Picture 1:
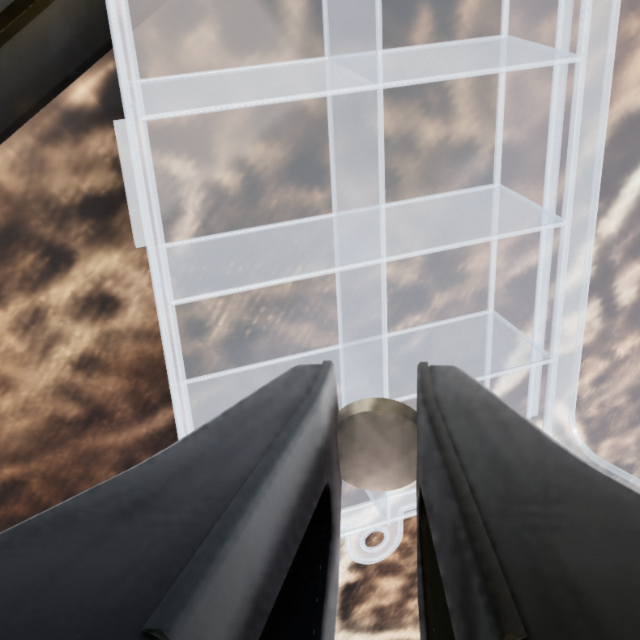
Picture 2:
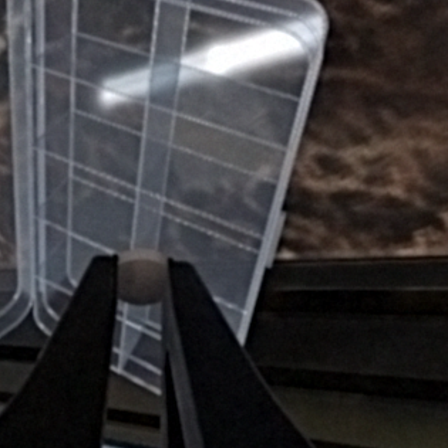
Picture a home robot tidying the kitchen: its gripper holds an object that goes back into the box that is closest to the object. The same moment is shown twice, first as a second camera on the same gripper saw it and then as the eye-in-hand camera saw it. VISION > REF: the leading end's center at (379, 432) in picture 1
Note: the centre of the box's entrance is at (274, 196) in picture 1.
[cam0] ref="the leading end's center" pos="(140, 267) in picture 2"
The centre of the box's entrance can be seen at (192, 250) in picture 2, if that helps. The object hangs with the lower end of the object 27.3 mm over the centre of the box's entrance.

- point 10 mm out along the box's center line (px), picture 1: (298, 221)
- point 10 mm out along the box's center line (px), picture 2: (176, 280)
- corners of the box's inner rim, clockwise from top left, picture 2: (139, 190), (262, 239), (244, 309), (132, 259)
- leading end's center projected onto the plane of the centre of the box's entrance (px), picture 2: (192, 180)
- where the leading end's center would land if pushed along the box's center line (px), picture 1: (303, 330)
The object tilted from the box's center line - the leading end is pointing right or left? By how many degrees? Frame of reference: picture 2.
24° left
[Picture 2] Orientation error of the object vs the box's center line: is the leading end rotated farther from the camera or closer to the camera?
farther
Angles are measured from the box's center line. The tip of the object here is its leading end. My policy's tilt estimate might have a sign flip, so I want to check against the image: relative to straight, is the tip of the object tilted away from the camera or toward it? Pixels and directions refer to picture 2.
The tip is tilted away from the camera.
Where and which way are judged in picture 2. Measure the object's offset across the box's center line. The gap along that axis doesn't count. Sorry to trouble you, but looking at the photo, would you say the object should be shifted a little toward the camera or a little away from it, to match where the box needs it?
away
